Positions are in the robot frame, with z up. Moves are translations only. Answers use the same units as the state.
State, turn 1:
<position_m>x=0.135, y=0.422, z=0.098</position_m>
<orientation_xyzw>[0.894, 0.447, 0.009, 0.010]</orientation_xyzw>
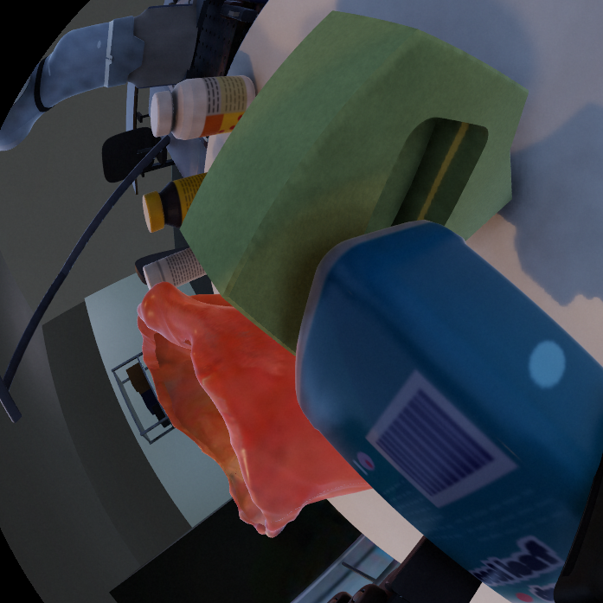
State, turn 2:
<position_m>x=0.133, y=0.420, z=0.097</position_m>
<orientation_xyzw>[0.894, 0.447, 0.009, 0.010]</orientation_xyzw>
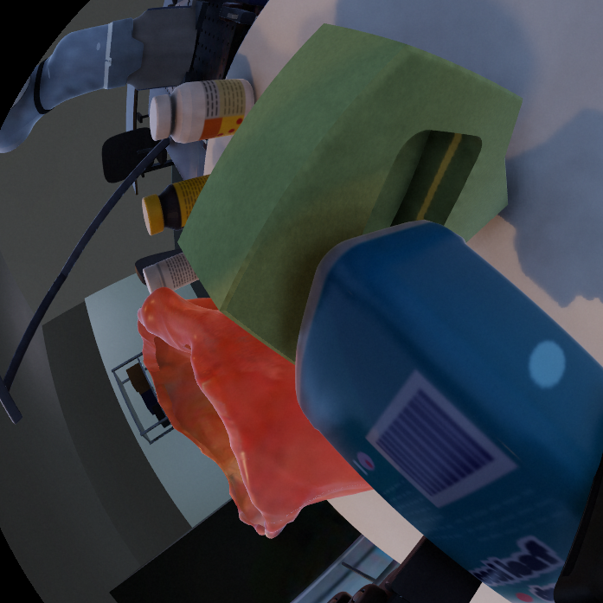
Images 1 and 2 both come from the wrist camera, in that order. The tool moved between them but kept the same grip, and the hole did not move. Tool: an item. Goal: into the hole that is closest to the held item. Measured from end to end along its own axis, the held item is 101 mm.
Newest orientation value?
[0.894, 0.447, 0.009, 0.010]
